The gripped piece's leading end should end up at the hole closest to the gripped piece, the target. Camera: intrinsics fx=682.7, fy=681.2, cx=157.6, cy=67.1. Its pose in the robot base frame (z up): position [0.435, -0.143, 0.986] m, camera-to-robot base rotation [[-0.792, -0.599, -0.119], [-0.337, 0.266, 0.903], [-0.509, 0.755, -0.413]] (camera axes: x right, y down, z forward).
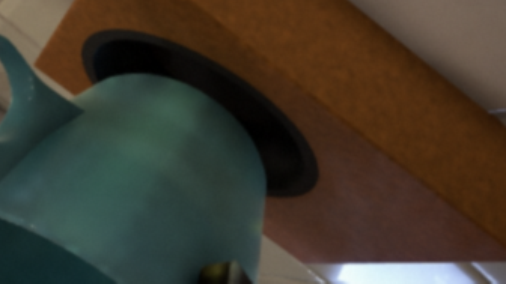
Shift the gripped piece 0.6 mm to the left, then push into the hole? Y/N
No. That move goes the wrong way. Swing the gripped piece's tail end 23 degrees further from the camera, pivoting on its leading end. Move the gripped piece 0.6 mm to the right. Then guide it straight in.

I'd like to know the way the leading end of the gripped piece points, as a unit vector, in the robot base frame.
[-0.10, 0.39, -0.92]

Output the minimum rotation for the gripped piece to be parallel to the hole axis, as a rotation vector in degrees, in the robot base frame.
[-23, -6, 0]

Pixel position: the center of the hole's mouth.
(193, 120)

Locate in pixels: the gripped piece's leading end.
(168, 156)

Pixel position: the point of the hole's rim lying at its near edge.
(221, 74)

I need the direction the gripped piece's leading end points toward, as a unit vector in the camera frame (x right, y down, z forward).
[0.41, -0.53, 0.74]

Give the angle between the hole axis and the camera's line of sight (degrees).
68

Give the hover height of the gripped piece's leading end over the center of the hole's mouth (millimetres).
14.2

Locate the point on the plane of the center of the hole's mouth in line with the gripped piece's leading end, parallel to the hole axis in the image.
(191, 119)
